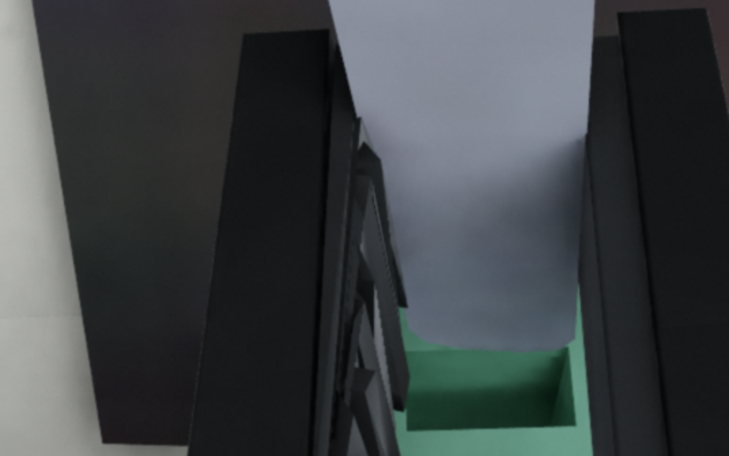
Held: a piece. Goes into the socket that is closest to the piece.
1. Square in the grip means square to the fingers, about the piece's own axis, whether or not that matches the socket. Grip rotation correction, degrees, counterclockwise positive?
+5.8°

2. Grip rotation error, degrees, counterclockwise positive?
-5.8°

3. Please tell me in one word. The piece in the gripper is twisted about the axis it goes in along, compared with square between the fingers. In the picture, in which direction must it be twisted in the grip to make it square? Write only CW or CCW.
CCW

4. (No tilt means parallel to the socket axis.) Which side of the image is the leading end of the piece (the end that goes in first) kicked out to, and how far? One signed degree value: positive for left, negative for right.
-3.9°

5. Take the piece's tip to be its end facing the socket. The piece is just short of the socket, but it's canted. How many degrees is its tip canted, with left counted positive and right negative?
-3.9°

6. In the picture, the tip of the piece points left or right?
right

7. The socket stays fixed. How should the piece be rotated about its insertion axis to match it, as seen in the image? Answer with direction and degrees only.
counterclockwise 7.0 degrees

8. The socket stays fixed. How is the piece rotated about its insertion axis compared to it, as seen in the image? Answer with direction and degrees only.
clockwise 7.0 degrees

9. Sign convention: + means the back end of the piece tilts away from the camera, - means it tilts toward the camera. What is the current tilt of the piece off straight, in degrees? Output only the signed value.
-5.1
